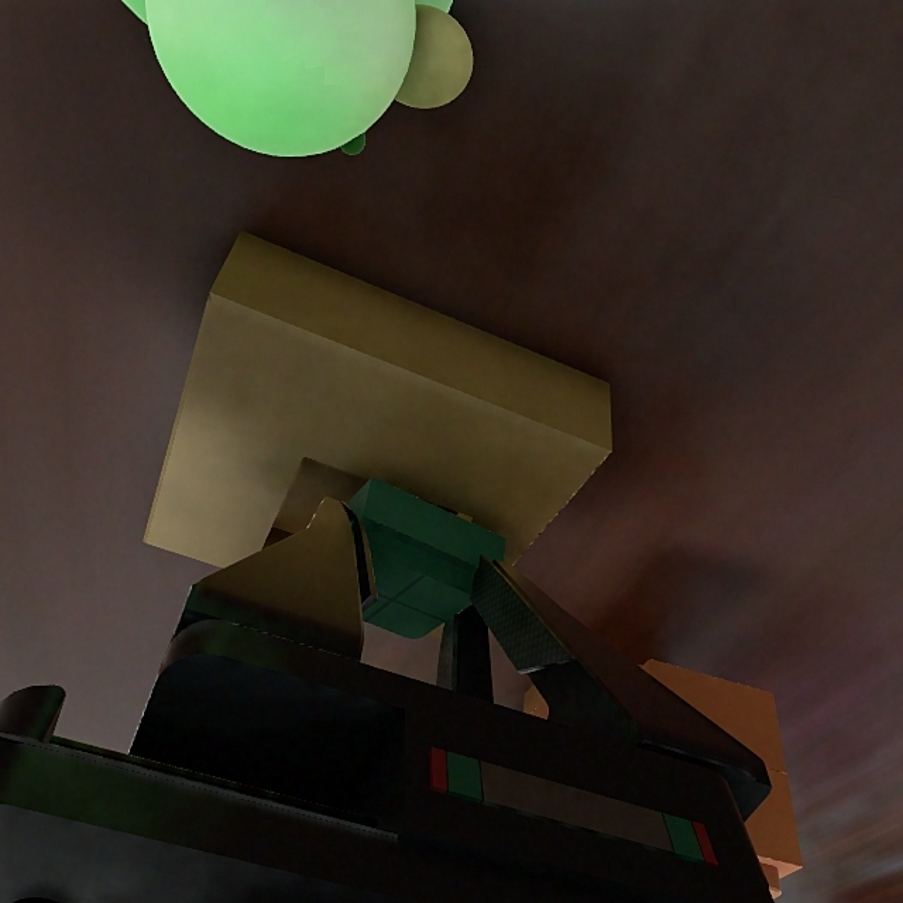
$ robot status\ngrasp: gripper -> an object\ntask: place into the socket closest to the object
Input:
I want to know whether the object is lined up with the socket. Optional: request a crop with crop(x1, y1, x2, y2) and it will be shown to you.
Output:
crop(180, 310, 670, 800)
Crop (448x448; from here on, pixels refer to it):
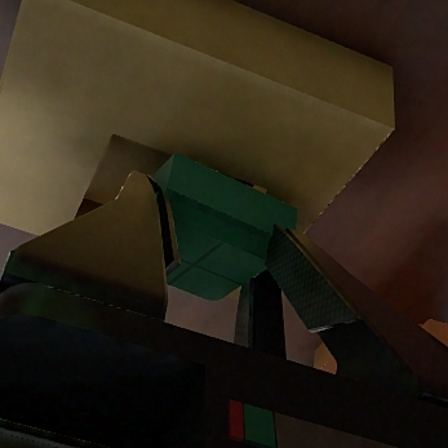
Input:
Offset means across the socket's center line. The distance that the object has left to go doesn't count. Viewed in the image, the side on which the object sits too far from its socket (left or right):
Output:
Right
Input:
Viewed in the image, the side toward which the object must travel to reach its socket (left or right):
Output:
Left
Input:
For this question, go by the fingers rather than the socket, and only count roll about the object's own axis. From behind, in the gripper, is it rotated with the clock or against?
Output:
with
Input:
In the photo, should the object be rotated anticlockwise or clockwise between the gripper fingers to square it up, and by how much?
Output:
It should be rotated 8° anticlockwise between the fingers.
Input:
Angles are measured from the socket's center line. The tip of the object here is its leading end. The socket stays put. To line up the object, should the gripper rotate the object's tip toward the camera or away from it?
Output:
Rotate the tip 5° away from the camera.
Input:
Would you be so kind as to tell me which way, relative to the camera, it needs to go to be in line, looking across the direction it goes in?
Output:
Away from the camera
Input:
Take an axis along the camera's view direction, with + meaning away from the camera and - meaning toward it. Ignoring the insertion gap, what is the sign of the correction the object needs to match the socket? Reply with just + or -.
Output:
+
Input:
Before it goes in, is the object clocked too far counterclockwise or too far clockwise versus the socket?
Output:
clockwise
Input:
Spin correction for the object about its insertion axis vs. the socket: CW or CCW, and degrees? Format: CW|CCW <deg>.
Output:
CCW 9
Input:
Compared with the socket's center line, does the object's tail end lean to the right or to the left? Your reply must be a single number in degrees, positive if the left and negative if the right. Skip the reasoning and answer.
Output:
0
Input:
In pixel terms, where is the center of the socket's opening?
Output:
[165, 207]
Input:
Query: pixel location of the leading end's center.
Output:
[204, 211]
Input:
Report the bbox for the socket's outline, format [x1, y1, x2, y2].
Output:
[71, 133, 268, 268]
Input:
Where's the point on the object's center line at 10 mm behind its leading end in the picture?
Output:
[196, 248]
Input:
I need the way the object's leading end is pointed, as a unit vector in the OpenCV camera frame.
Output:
[0.13, -0.77, 0.63]
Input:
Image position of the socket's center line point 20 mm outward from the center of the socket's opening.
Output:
[148, 279]
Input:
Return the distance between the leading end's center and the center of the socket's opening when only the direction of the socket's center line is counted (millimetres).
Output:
2.0 mm
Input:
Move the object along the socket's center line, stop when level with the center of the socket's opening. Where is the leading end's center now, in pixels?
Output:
[205, 204]
